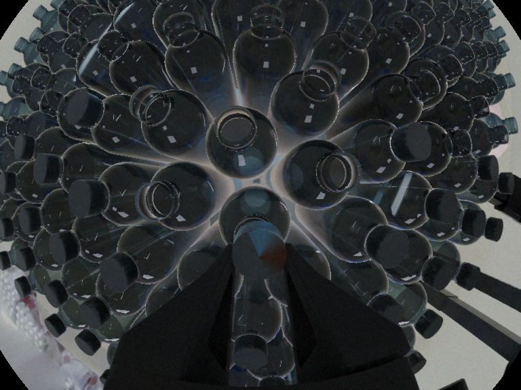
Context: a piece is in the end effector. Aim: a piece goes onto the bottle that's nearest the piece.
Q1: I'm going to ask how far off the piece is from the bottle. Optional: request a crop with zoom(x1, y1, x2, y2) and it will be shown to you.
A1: zoom(220, 180, 320, 280)
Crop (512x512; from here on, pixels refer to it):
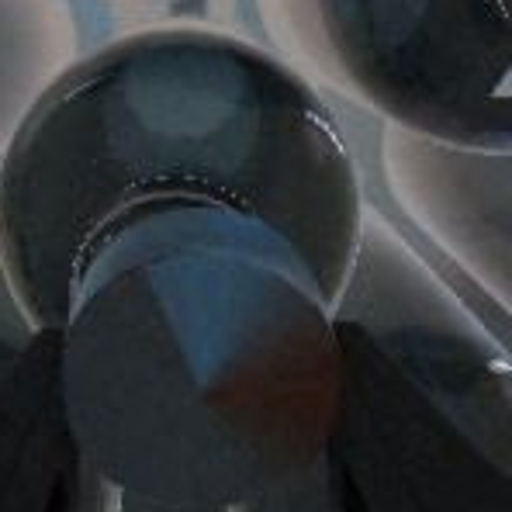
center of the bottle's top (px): (173, 313)
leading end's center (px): (199, 327)
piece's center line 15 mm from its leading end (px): (200, 382)
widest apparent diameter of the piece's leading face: 249 px
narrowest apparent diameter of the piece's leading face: 229 px
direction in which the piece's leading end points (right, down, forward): [-0.02, -0.14, 0.99]
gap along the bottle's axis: 4 mm
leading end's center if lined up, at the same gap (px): (173, 323)
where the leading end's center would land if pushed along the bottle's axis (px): (198, 317)
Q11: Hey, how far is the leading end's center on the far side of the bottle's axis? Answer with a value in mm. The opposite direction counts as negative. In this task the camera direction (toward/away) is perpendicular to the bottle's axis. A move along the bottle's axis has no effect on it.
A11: 0
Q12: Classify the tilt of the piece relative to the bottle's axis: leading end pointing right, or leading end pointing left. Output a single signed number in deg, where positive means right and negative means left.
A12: 0
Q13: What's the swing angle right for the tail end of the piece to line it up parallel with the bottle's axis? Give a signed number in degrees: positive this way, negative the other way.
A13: 0
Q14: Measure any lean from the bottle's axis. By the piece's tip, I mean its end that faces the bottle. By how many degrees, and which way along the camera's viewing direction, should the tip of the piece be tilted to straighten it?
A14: 4° away from the camera
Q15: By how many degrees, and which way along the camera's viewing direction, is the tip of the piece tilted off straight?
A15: 4° toward the camera
